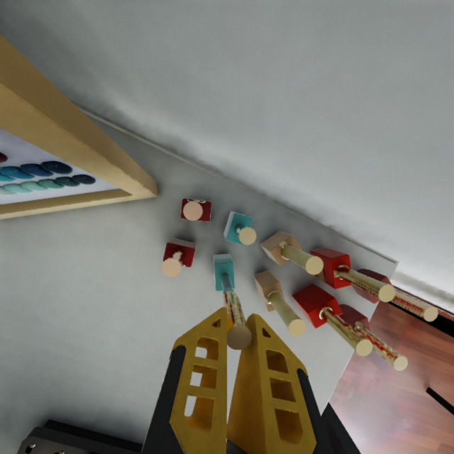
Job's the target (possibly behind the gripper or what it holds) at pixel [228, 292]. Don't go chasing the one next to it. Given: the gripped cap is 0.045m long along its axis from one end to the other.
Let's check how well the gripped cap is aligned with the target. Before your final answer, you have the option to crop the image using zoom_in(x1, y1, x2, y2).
zoom_in(170, 250, 270, 350)
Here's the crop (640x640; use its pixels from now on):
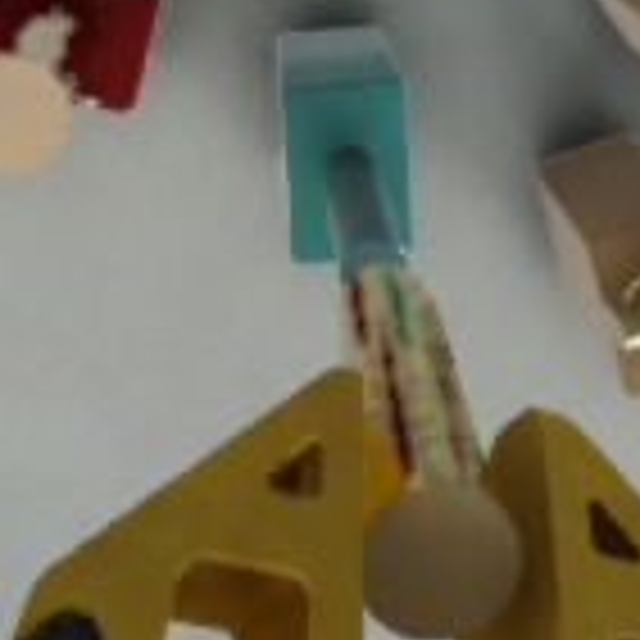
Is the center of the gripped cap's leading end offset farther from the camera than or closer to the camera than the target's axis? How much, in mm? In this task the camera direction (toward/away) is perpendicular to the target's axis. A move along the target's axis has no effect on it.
1.8 mm closer
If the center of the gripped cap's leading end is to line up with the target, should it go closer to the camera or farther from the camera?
Farther
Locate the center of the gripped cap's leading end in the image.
(383, 311)
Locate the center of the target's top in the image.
(373, 273)
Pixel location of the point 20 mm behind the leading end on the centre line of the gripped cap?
(403, 403)
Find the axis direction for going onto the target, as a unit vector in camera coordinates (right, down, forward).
[-0.10, -0.10, 0.99]
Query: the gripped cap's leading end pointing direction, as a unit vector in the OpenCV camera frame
[-0.09, -0.12, 0.99]
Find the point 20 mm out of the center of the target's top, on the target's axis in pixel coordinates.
(391, 347)
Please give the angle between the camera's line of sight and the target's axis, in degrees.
25
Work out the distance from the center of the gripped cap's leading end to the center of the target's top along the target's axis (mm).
14.5
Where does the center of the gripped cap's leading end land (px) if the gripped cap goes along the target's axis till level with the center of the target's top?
(370, 261)
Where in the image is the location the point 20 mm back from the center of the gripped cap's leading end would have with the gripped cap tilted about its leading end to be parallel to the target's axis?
(405, 399)
